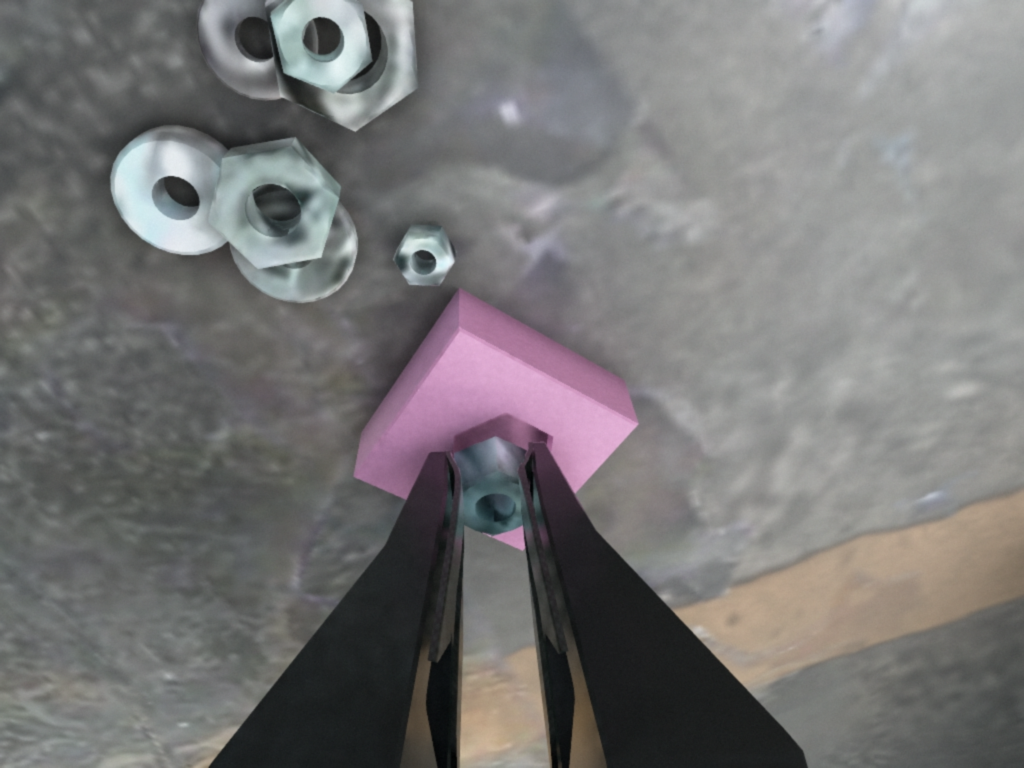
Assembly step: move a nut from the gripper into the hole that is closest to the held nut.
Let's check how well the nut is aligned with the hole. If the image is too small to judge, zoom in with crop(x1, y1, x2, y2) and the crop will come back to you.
crop(380, 360, 630, 610)
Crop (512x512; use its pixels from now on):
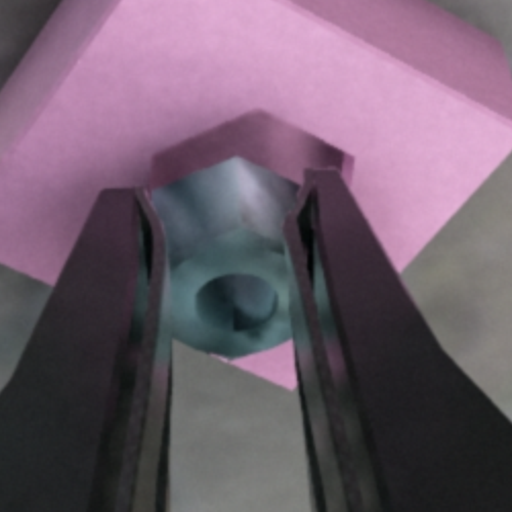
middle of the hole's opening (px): [249, 202]
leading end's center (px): [231, 219]
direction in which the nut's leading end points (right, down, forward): [-0.06, -0.62, 0.78]
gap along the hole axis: 3 mm
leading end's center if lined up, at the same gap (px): [250, 219]
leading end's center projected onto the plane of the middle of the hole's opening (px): [230, 202]

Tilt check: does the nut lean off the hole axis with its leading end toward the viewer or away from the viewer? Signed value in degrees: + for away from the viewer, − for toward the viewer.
-5

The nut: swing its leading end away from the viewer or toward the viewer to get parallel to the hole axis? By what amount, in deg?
5° away
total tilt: 5°
